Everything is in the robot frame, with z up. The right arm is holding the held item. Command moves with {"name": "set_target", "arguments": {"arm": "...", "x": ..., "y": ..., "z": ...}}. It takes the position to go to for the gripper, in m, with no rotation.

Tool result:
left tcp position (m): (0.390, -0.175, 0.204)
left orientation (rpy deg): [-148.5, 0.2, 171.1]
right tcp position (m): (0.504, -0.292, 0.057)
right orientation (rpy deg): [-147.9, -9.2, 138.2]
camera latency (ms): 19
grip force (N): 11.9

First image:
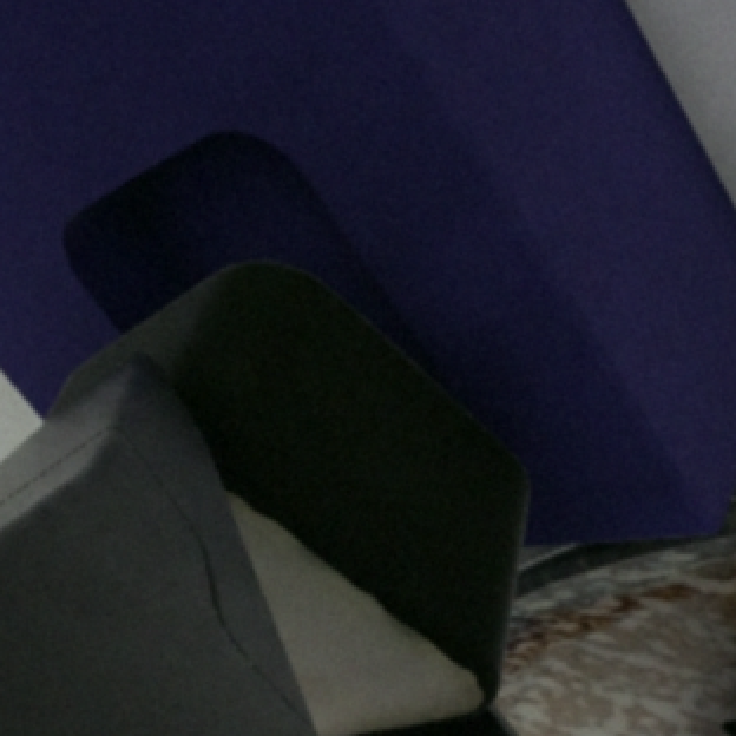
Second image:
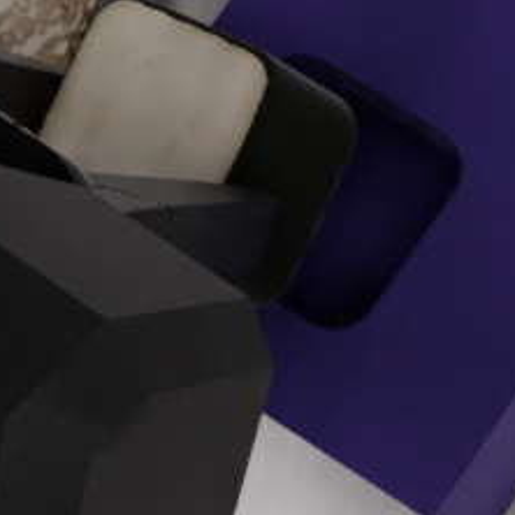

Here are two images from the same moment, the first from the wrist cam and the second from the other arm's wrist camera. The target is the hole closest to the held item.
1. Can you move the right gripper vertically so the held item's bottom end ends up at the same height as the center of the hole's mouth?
{"name": "set_target", "arguments": {"arm": "right", "x": 0.504, "y": -0.292, "z": 0.048}}

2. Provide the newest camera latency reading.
19 ms

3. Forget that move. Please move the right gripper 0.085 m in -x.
{"name": "set_target", "arguments": {"arm": "right", "x": 0.419, "y": -0.292, "z": 0.057}}
